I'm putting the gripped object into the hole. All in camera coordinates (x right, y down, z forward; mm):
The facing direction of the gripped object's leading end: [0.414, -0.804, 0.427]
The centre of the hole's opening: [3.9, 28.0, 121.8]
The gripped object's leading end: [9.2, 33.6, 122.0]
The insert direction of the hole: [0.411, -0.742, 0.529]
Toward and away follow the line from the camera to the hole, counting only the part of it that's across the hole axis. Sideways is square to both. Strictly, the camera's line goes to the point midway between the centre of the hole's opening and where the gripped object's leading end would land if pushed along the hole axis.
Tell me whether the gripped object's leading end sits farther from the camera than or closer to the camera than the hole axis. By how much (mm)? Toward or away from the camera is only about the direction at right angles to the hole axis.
farther, 2.7 mm
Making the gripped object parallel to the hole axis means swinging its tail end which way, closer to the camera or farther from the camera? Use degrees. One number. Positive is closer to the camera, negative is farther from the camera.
7
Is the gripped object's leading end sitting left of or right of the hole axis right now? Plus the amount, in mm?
right, 7.0 mm
